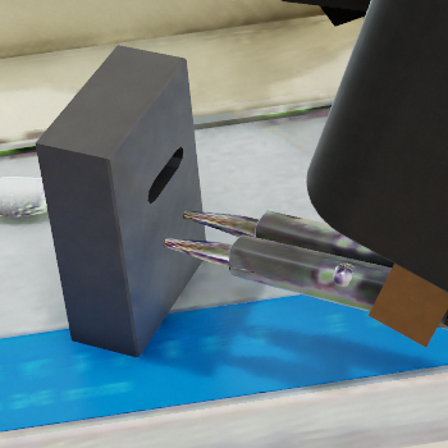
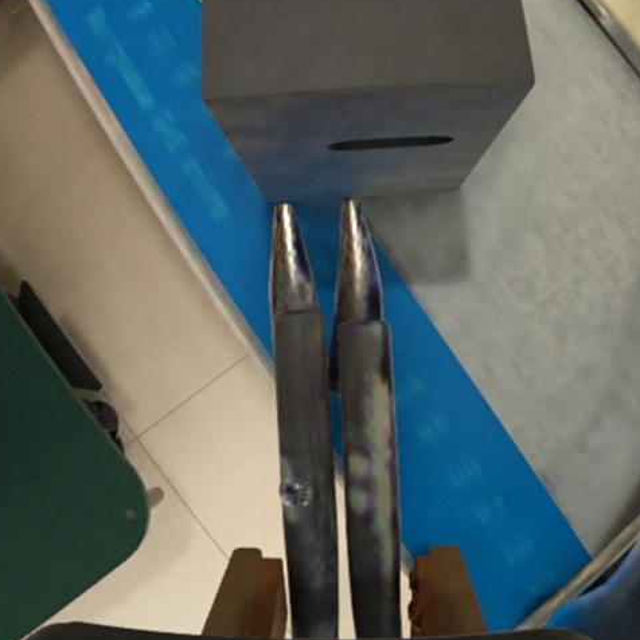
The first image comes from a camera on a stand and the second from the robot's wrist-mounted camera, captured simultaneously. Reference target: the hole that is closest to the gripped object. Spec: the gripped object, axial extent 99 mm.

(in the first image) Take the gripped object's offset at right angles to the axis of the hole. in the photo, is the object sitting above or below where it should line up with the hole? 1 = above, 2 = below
2
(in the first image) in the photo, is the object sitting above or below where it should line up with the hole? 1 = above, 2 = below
2
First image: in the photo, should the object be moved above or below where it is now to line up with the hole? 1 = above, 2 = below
1
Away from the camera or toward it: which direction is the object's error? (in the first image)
Toward the camera.
